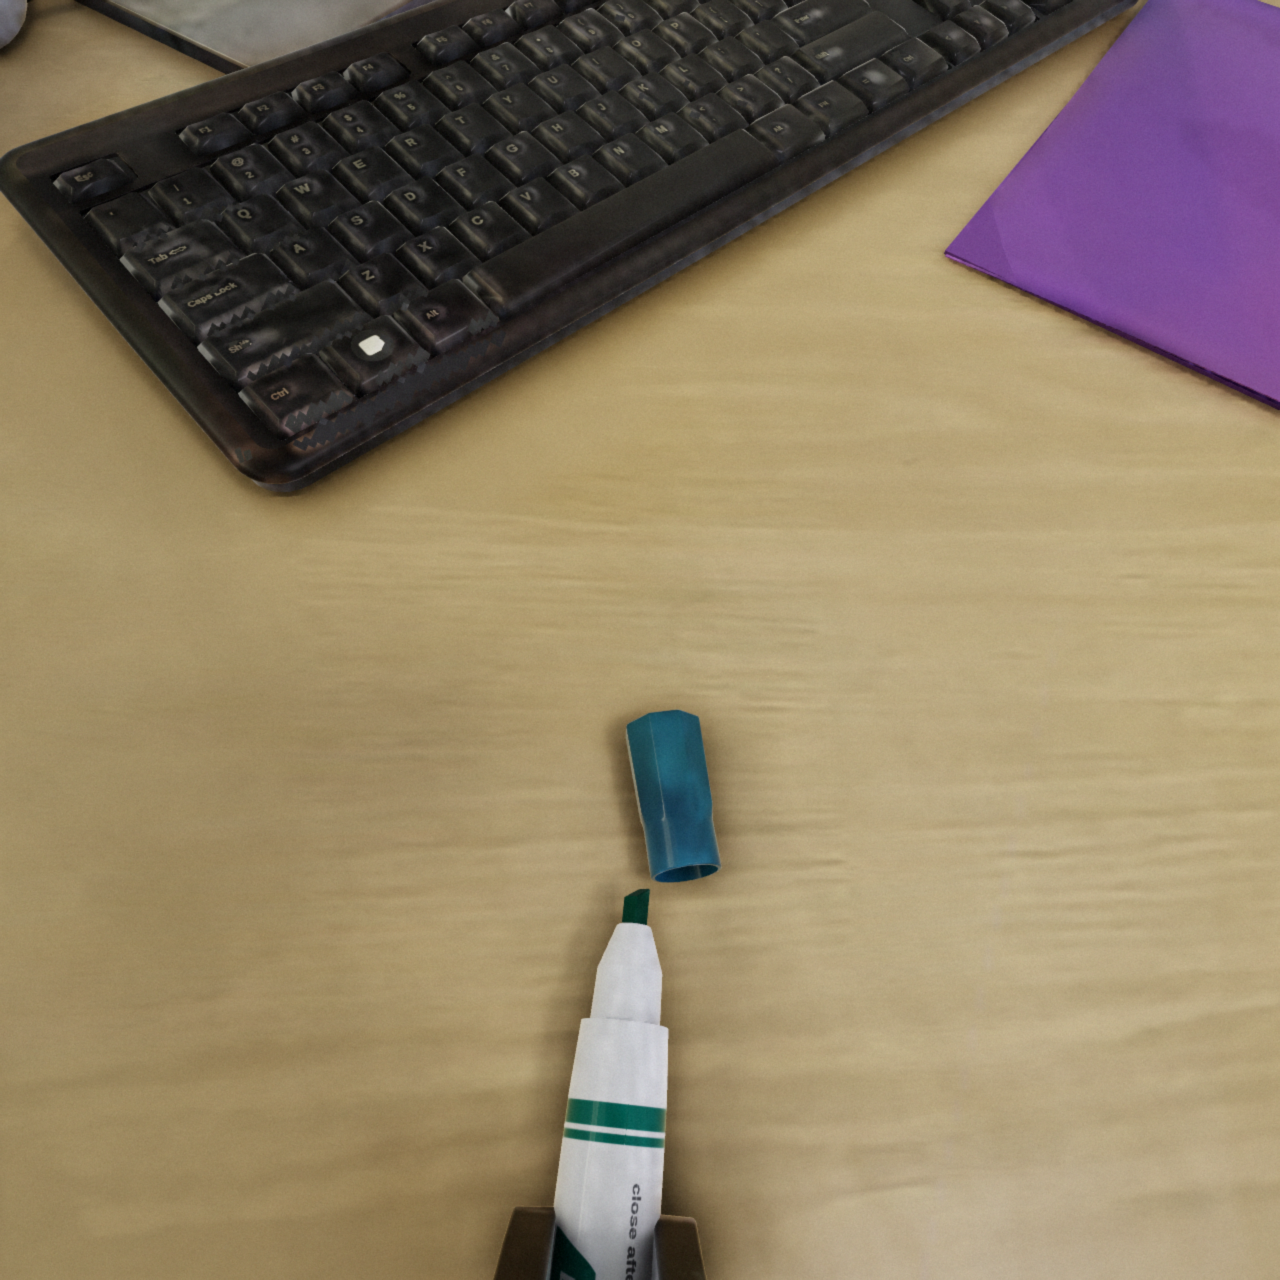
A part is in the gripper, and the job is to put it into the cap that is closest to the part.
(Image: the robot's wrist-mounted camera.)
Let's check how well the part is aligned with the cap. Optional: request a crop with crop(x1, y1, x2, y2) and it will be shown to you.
crop(530, 790, 800, 1060)
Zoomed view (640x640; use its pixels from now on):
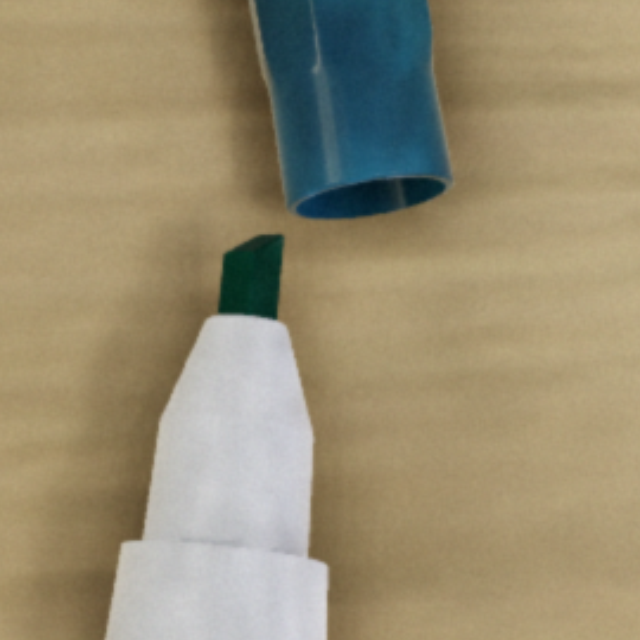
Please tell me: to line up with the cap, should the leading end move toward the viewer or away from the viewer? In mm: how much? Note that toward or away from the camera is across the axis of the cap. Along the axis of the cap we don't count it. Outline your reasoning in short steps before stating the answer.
Leading end at [261, 230], cap at [370, 198]
Gap along the axis ≈ 2.6 mm
Pushed straight in, it lands at [257, 199]
Its miss has a component of 17.1 px toward the viewer
Scale that way ≈ 2.71 px/mm
Offset = 17.1 / 2.71 = 6.3 mm
Answer: 6.3 mm away
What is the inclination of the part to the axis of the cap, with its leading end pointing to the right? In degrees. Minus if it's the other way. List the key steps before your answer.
Leading end at [261, 230]
30 mm back along its center line: [223, 637]
If it were straight, that would be at [318, 635]
The difference has a component of 93.6 px to the left
At about 13.4 px/mm, that's 93.6 / 13.4 = 7.0 mm
Its rear end leans asin(7.0 / 30) = 13° that way, so its leading end points to the right
Answer: 13
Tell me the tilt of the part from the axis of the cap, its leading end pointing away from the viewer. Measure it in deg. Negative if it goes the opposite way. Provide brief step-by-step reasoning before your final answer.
If it were straight, the part would be seen about 78° from end-on
It's seen about 77° from end-on
Its rear end leans 78 - 77 = 1° toward the viewer, so its leading end points away from the viewer
Answer: 1
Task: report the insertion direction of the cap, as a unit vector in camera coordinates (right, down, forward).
[-0.14, -0.87, 0.48]
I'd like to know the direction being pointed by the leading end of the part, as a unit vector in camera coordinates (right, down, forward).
[0.10, -0.86, 0.49]
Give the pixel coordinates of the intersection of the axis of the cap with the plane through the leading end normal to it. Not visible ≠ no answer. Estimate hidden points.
[375, 228]
